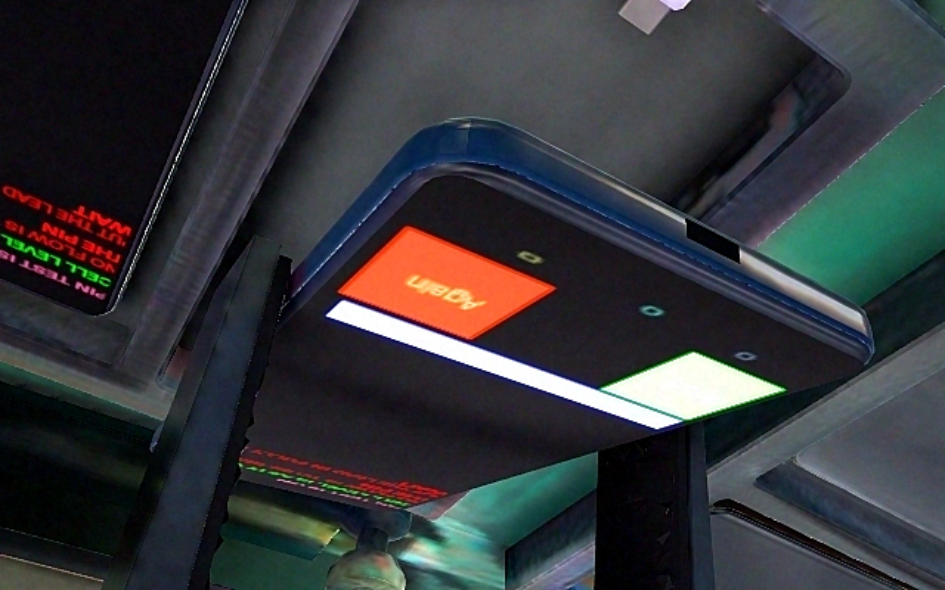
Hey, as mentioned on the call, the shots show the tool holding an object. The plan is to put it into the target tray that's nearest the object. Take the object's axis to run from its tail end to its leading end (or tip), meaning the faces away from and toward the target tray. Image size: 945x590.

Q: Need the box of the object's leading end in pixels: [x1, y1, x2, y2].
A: [156, 83, 885, 486]

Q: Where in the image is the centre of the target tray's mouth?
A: (435, 262)

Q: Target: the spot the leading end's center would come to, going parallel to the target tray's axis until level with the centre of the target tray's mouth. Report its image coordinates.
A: (426, 263)

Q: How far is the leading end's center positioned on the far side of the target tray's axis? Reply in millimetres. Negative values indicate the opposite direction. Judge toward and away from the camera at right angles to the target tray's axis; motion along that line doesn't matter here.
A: 0.5

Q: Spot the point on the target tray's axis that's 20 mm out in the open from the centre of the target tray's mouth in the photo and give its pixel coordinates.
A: (429, 319)

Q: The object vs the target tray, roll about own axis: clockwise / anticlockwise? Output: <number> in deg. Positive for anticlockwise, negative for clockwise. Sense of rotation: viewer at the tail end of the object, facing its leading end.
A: -1

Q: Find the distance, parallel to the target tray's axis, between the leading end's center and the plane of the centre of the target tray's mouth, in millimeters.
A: 39.6 mm

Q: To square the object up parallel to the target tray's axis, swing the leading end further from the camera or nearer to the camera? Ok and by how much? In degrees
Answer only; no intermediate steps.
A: further, 19°

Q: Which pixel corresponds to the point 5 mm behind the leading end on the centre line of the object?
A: (406, 409)

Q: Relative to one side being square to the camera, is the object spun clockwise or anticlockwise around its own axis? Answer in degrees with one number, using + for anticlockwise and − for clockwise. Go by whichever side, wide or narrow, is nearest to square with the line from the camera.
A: -24

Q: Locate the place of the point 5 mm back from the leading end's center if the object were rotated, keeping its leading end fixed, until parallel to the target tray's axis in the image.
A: (407, 405)

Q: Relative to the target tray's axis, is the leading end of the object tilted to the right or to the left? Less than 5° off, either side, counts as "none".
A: none

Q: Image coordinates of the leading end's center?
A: (409, 386)
